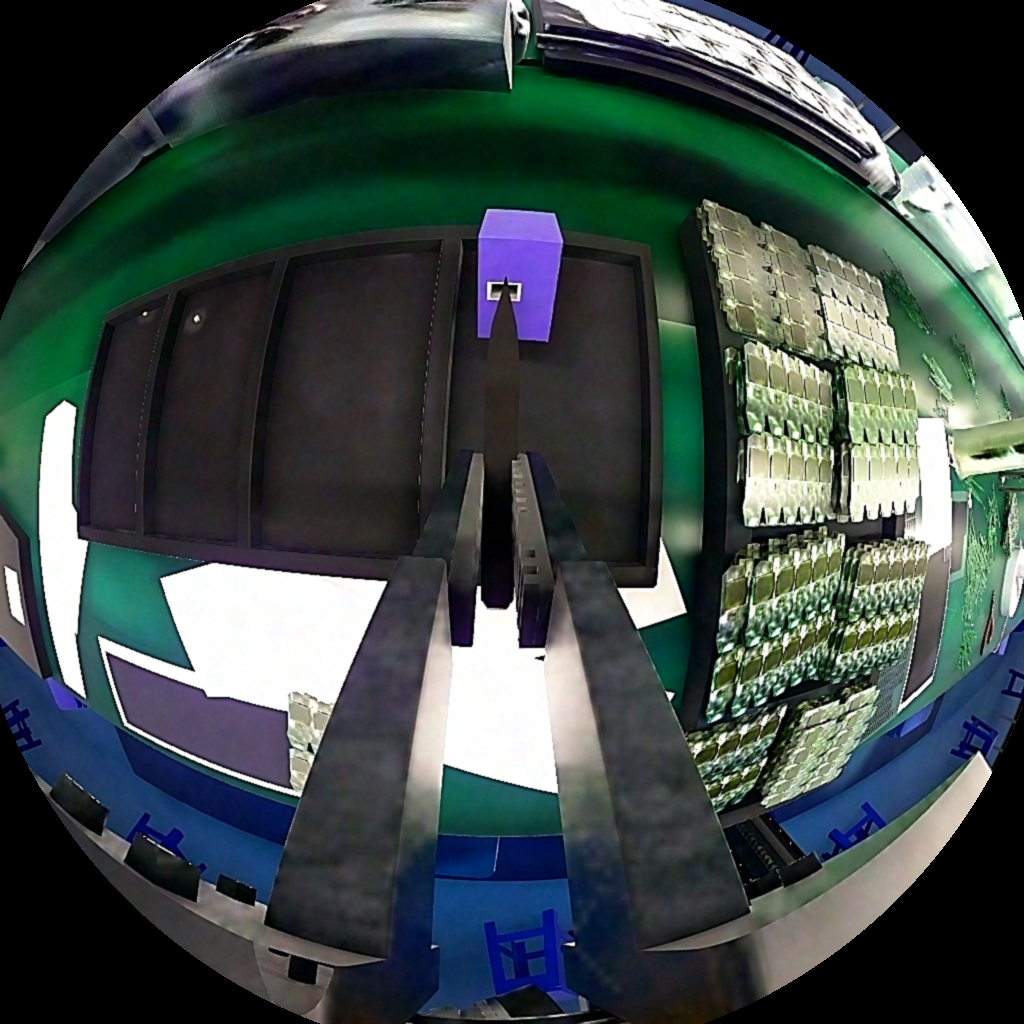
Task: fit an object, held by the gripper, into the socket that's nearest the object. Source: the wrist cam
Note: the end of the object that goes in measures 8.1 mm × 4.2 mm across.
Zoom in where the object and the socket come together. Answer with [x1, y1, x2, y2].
[460, 250, 560, 350]
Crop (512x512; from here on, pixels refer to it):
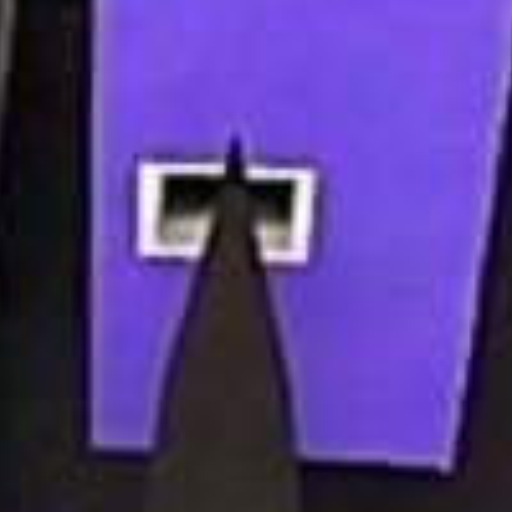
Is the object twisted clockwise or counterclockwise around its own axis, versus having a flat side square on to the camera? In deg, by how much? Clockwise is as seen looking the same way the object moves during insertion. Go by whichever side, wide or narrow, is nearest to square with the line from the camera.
Clockwise, 1°
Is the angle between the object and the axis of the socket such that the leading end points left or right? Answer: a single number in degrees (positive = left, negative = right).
+1
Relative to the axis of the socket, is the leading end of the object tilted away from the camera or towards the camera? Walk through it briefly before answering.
If it were straight, the object would be seen about 25° from end-on
It's seen about 30° from end-on
Its back end leans 30 - 25 = 5° away from the camera, so its leading end points towards the camera
So: Towards
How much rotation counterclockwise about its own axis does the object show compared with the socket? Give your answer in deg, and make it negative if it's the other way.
-1
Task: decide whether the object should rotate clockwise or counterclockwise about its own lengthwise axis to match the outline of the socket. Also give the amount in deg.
Counterclockwise, 1°
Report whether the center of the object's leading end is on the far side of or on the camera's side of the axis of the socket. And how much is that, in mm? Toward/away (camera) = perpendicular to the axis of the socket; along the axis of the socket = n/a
Camera's side, 7.5 mm
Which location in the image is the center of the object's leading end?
(235, 144)
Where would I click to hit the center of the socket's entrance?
(225, 212)
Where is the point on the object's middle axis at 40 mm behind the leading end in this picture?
(216, 466)
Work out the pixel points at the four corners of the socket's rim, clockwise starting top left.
(157, 172), (297, 179), (291, 253), (155, 246)
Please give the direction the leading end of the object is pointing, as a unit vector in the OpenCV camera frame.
[0.02, -0.91, 0.41]
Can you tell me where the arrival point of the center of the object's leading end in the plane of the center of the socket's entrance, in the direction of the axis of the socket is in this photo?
(236, 130)
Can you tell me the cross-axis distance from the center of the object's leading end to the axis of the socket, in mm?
7.5 mm
